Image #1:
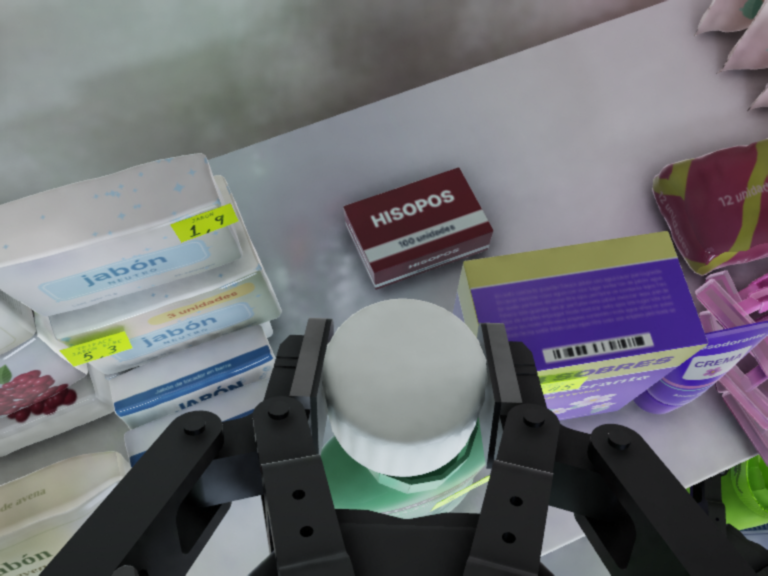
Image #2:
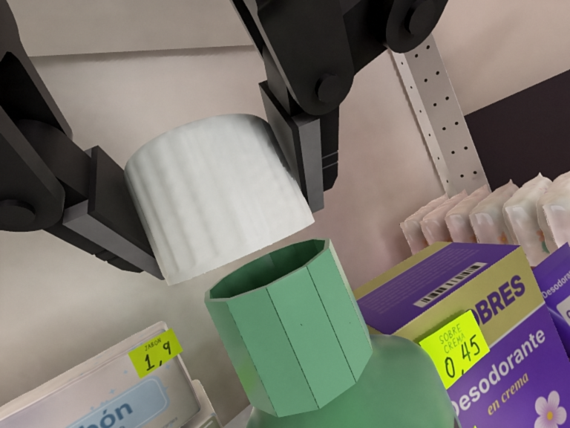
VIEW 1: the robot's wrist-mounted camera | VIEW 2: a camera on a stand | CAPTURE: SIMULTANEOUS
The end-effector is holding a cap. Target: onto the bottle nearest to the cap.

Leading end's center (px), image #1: (401, 406)
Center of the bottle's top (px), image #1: (415, 421)
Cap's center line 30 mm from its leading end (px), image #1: (405, 373)
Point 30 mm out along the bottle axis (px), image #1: (421, 399)
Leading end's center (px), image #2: (245, 251)
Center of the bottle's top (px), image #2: (267, 265)
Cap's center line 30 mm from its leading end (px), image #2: (204, 156)
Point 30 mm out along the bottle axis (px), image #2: (224, 164)
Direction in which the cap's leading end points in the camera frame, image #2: [0.40, 0.92, -0.02]
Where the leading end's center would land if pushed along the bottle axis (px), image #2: (253, 269)
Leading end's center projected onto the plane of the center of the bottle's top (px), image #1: (401, 410)

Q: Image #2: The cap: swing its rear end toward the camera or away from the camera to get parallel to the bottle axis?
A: Toward

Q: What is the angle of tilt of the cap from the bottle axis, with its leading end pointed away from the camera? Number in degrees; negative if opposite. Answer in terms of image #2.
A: -5

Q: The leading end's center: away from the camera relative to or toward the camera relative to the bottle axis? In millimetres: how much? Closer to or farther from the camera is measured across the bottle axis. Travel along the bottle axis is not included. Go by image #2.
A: Away, 3.5 mm

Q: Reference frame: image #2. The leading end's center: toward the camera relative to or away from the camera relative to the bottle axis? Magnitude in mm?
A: Away, 3.5 mm
